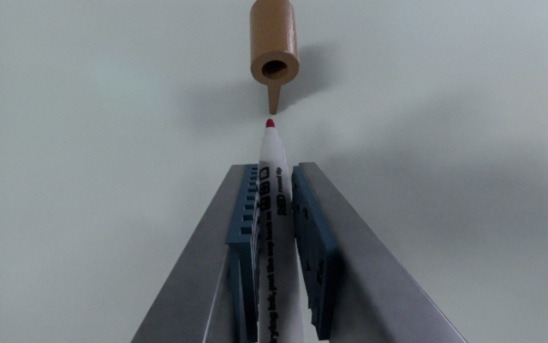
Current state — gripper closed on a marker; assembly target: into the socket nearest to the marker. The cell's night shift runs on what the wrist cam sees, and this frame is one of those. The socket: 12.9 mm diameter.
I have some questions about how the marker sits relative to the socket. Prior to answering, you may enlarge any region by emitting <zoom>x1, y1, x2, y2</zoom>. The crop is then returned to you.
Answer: <zoom>150, 10, 350, 210</zoom>
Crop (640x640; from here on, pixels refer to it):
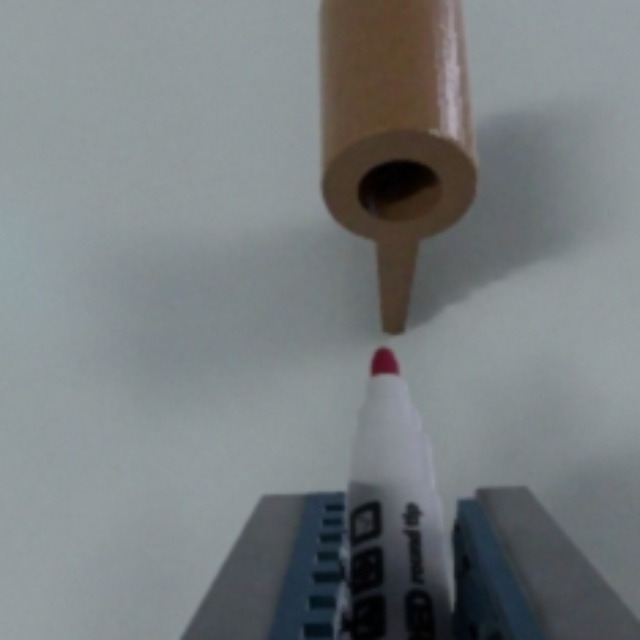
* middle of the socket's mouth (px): (399, 192)
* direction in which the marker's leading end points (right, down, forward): [-0.05, -0.86, 0.51]
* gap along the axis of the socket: 24.4 mm
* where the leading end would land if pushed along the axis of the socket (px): (377, 207)

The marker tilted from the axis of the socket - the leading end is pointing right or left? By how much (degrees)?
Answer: left, 1 degree

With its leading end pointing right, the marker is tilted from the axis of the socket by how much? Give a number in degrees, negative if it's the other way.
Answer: -1

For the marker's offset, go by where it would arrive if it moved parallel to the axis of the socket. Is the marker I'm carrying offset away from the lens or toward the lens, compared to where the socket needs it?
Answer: It's offset away from the lens.

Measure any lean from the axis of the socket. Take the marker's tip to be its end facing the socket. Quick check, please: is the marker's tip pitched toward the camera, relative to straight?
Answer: No

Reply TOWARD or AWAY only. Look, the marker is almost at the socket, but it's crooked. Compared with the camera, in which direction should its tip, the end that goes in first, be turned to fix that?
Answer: TOWARD
